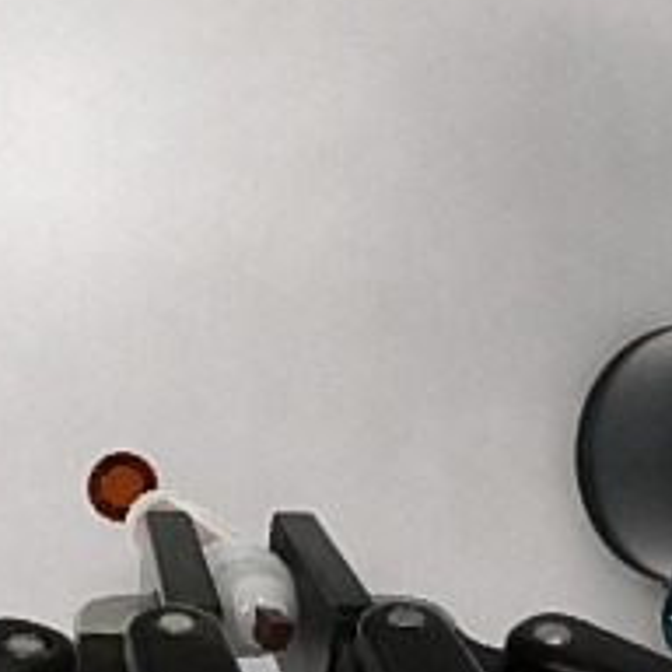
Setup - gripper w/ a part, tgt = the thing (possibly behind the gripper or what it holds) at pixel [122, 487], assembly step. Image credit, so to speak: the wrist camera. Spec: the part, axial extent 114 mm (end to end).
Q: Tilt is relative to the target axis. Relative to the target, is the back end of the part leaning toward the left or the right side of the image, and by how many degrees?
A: Toward the right side, 5.7 degrees

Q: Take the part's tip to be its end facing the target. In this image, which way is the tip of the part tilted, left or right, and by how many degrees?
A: Left, 5.7 degrees

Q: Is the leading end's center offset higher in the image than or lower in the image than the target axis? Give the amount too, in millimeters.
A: lower, 9.1 mm

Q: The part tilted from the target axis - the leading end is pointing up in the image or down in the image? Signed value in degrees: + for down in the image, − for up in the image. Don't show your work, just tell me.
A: -4.6

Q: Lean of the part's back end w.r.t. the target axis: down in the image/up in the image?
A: down

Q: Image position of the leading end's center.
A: (162, 526)

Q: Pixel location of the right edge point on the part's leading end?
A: (199, 526)

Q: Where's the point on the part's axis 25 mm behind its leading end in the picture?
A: (178, 542)

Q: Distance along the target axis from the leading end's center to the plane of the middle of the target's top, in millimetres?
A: Unclear when looking along the axis: about 0 to 19 mm. A look from the side would help.

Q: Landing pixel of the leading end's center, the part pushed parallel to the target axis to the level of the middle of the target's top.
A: (159, 523)

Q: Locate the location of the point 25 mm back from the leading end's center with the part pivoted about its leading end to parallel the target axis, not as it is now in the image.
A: (166, 532)
